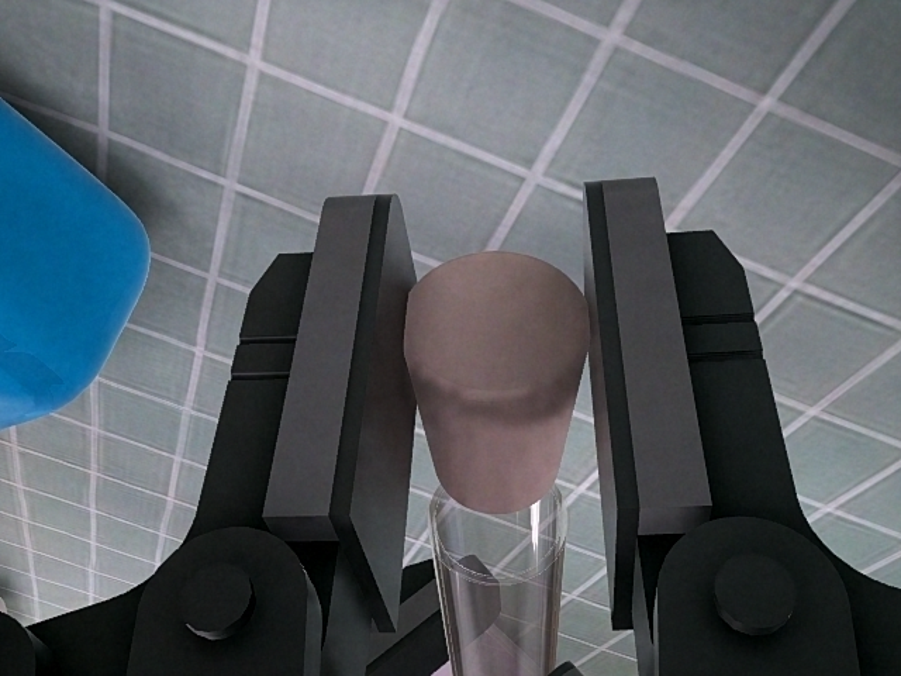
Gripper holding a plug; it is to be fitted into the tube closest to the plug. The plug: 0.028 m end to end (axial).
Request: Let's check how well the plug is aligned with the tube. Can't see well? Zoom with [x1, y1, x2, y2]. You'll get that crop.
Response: [290, 260, 670, 640]
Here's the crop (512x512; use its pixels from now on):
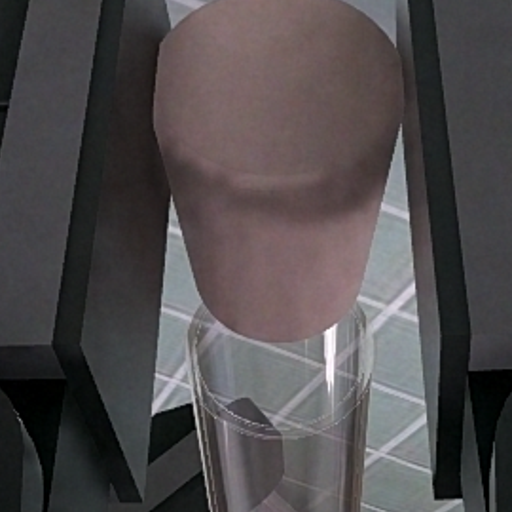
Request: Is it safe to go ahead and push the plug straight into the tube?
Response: Yes. It's lined up and straight, so slide it straight in.
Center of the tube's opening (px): [279, 344]
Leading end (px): [278, 270]
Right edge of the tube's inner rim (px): [363, 341]
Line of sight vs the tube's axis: 27 degrees
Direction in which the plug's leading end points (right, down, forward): [0.05, 0.63, 0.78]
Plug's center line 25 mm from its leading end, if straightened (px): [272, 103]
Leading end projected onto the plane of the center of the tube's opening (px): [281, 343]
